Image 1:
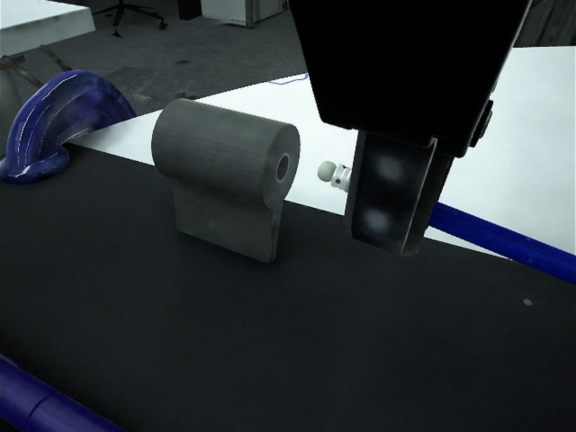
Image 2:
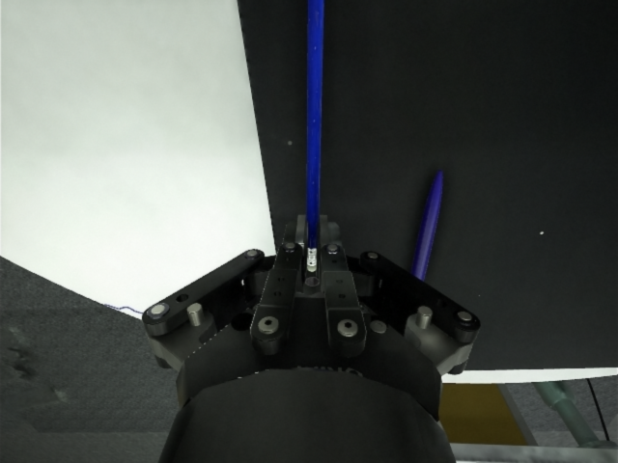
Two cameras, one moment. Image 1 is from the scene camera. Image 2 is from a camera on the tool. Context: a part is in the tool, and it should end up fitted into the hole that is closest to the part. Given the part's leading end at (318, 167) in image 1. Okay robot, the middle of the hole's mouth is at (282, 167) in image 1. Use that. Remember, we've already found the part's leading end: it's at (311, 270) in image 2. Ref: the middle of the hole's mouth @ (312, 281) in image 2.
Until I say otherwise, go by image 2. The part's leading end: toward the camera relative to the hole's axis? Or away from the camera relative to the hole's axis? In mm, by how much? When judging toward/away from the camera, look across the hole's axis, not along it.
toward, 3.3 mm
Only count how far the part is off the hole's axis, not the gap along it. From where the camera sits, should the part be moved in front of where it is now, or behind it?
behind
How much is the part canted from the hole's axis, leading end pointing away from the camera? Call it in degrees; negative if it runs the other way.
-7
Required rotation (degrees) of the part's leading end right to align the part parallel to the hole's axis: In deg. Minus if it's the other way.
1
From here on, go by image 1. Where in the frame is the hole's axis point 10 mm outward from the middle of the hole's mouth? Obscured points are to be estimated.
(312, 176)
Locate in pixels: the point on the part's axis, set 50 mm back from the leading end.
(489, 236)
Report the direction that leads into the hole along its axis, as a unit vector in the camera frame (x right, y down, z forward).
[-0.90, -0.29, 0.32]
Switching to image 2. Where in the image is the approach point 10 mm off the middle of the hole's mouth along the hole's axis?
(312, 269)
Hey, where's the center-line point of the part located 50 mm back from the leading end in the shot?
(313, 194)
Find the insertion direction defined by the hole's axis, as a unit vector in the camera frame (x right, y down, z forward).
[0.01, 0.86, 0.51]
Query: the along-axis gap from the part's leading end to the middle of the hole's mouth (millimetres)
11.6 mm
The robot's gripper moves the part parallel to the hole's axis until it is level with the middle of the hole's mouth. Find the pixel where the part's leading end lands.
(312, 284)
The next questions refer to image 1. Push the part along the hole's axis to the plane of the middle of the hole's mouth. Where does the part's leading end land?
(283, 158)
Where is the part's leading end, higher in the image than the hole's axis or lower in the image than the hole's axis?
higher
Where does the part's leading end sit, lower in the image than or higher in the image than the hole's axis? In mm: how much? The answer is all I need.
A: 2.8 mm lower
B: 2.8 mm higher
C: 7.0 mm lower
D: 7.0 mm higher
B
